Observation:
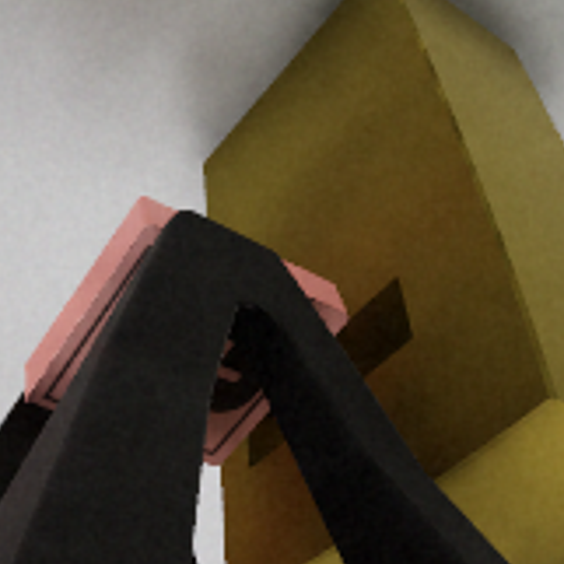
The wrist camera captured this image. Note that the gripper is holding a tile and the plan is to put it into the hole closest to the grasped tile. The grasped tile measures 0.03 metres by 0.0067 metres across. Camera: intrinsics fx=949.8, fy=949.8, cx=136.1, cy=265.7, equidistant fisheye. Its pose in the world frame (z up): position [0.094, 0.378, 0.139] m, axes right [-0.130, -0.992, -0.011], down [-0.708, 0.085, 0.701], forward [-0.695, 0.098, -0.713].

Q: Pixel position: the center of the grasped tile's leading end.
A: (276, 380)
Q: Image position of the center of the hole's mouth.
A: (321, 377)
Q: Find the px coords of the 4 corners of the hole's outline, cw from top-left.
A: (244, 409), (398, 275), (413, 338), (249, 469)
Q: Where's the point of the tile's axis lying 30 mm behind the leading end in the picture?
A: (79, 302)
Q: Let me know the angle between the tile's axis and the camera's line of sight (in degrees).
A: 57°
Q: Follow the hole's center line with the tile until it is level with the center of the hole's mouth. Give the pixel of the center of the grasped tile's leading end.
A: (316, 397)
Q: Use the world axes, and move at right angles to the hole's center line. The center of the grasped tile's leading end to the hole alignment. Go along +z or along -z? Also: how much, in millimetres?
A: -z, 2 mm
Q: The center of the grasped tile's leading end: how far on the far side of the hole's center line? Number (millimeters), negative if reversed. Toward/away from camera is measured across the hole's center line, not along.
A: -1
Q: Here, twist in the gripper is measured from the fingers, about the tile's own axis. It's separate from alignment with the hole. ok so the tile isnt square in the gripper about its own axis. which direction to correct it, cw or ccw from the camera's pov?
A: cw
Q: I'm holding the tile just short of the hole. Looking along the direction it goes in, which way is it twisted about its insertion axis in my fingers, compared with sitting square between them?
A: Counterclockwise
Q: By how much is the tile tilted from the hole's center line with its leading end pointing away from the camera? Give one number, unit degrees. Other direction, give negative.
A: 1
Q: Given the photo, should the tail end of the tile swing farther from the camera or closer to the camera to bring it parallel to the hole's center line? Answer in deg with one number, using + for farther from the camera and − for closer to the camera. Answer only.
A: 1
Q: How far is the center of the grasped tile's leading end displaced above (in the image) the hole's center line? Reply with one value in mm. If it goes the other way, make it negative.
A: -3
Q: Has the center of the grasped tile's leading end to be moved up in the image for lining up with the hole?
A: Yes
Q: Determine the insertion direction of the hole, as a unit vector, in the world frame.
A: [-0.63, -0.78, 0.00]
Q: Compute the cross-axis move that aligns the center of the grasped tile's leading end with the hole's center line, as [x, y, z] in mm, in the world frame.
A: [1.1, -0.9, -2.4]
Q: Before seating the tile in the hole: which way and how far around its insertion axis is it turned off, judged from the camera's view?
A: counterclockwise 11°
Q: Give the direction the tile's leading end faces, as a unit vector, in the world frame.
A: [-0.63, -0.77, -0.03]
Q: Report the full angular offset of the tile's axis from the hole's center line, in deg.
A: 1°
